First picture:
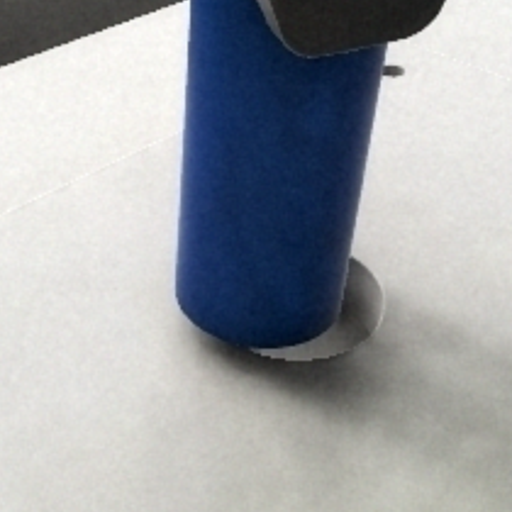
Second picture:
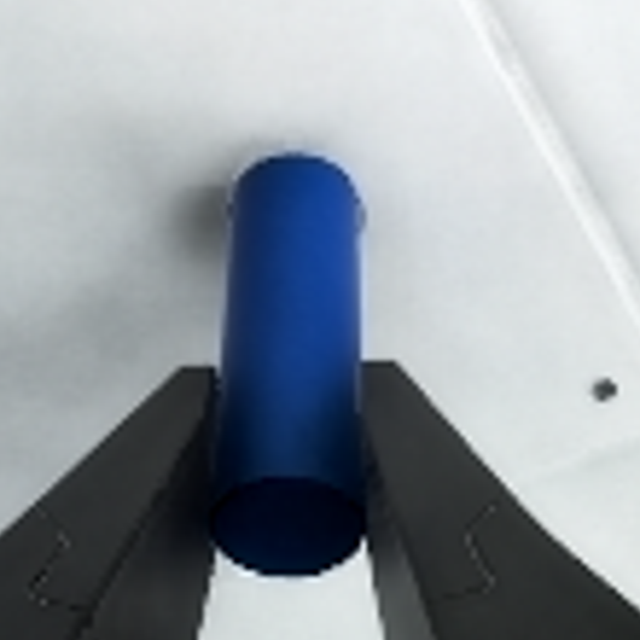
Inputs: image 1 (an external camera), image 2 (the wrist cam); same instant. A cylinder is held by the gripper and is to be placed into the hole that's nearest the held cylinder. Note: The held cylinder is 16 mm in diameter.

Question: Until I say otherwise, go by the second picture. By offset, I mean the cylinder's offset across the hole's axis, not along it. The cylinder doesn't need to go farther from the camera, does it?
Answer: Yes, it does.
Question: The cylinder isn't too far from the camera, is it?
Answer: No, it isn't.
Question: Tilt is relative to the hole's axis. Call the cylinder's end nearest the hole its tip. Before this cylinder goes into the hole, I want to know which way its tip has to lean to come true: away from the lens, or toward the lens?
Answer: Away from the lens
